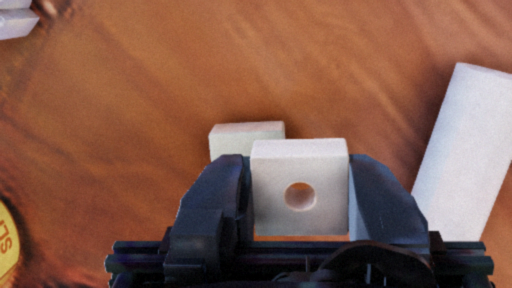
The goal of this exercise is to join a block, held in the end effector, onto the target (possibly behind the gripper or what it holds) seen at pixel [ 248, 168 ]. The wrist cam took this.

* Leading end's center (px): (300, 177)
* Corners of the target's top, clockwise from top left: (207, 133), (283, 129), (287, 202), (214, 204)
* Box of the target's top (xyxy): [207, 129, 287, 204]
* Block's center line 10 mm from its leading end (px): (300, 191)
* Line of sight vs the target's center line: 21°
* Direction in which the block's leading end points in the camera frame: [0.08, -0.39, 0.92]
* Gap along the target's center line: 0.023 m
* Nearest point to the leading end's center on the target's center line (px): (242, 190)
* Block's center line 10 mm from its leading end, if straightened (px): (300, 188)
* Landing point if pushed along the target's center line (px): (300, 156)
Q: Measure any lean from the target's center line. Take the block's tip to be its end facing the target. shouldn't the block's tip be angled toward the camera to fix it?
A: no
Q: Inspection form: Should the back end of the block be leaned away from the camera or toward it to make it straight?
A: The back end should be leaned 6° toward the camera.
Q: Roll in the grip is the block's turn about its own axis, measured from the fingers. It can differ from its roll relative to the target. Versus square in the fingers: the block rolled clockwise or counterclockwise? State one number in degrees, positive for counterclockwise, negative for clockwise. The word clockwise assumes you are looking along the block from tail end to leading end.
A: 0
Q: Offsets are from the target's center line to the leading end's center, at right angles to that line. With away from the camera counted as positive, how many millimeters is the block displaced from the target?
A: -8 mm
